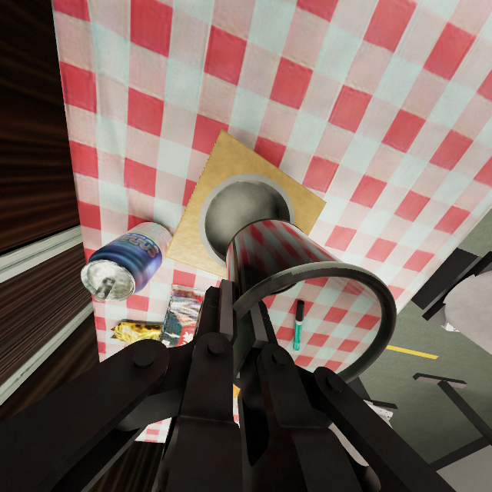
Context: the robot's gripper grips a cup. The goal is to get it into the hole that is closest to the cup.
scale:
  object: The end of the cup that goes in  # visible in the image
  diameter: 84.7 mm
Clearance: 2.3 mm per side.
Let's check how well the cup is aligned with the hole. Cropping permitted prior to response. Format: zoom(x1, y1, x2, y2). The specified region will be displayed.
zoom(200, 130, 440, 370)
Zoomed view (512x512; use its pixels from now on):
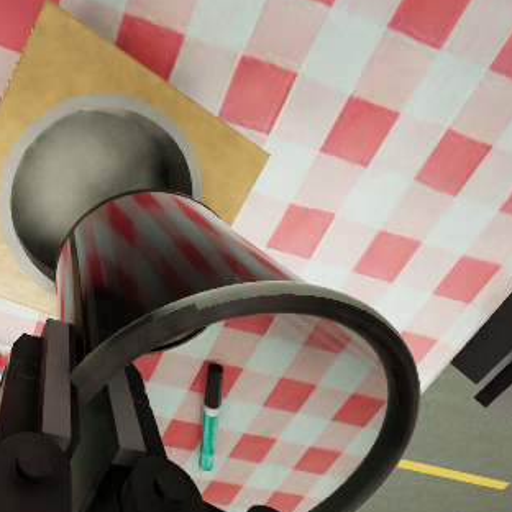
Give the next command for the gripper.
Tilt the cup's back end 10° right and 7° up in the image, pivoting on its leading end. Shift the cup 14.0 mm left and 30.8 mm up in the image. Then push it straight in.
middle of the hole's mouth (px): (107, 206)
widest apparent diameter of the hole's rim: 189 px
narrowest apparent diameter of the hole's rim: 179 px
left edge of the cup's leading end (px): (54, 277)
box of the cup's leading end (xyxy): [54, 188, 234, 350]
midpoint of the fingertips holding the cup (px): (69, 371)
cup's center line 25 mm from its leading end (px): (159, 303)
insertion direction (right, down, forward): [-0.28, -0.27, 0.92]
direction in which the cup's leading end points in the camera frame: [-0.10, -0.39, 0.92]
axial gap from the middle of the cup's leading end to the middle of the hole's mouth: 15.5 mm
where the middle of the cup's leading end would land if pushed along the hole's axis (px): (133, 265)
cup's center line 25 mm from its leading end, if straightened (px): (170, 296)
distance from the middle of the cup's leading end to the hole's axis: 33.8 mm
